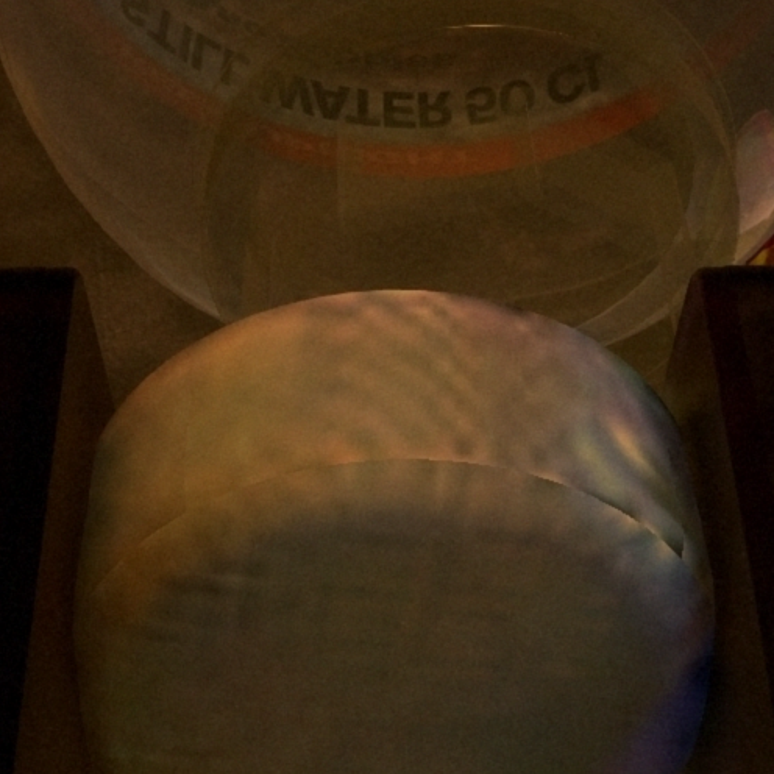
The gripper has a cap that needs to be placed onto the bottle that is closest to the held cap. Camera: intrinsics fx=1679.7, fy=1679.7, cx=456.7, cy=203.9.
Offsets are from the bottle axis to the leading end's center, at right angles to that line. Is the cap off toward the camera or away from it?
away
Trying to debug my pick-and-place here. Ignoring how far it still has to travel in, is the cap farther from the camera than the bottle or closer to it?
Farther
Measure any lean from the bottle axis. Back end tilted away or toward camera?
toward
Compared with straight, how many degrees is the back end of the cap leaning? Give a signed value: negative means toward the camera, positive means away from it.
-4°
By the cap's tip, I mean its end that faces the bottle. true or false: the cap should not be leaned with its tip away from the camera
true
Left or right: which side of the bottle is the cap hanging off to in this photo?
left
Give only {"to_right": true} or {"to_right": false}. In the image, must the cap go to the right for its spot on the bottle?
{"to_right": true}
